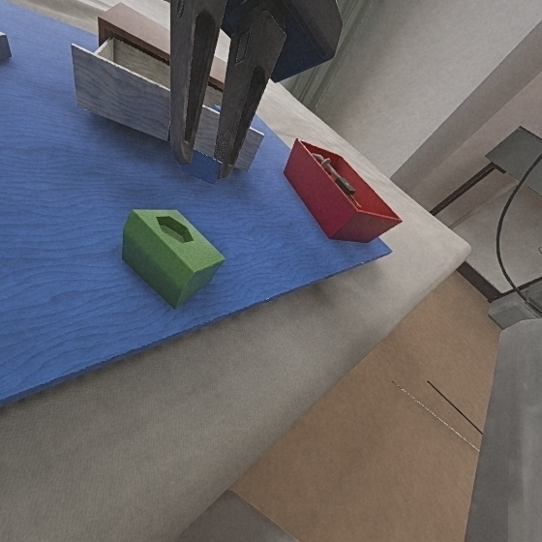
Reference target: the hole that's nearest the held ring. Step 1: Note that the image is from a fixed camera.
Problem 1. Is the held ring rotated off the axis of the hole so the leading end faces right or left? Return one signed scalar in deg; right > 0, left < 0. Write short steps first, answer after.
Leading end at (196, 175)
10 mm back along its center line: (202, 157)
If it were straight, that would be at (205, 159)
The difference has a component of 4.2 px left
At about 1.96 px/mm, that's 4.2 / 1.96 = 2.1 mm
Its tail end leans asin(2.1 / 10) = 12° that way, so its leading end points right
So: 12
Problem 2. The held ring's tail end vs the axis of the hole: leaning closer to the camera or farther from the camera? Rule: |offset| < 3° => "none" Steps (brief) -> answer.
If it were straight, the held ring would be seen about 76° from end-on
It's seen about 85° from end-on
Its tail end leans 85 - 76 = 9° farther from the camera, so its leading end points closer to the camera
So: Farther
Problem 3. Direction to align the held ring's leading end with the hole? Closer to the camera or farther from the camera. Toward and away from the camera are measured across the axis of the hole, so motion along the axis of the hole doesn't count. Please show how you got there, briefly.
Leading end at (196, 175), hole at (175, 229)
Gap along the axis ≈ 28.5 mm
Pushed straight in, it lands at (173, 215)
Its miss has a component of 10.6 px farther from the camera
Scale that way ≈ 0.68 px/mm
Offset = 10.6 / 0.68 = 15.6 mm
So: Closer
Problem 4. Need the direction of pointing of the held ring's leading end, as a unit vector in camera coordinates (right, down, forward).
[-0.40, 0.80, 0.45]
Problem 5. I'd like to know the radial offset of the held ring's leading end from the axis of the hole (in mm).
16.2
